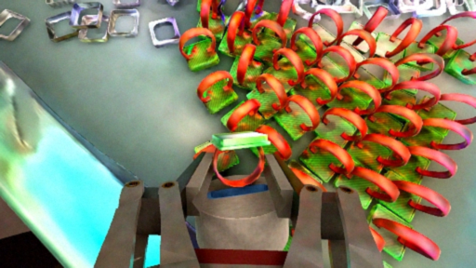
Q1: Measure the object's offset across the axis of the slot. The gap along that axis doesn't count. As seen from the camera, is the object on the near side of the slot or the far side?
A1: far

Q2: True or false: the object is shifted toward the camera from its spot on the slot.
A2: False

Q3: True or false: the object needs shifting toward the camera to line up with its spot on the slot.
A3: True
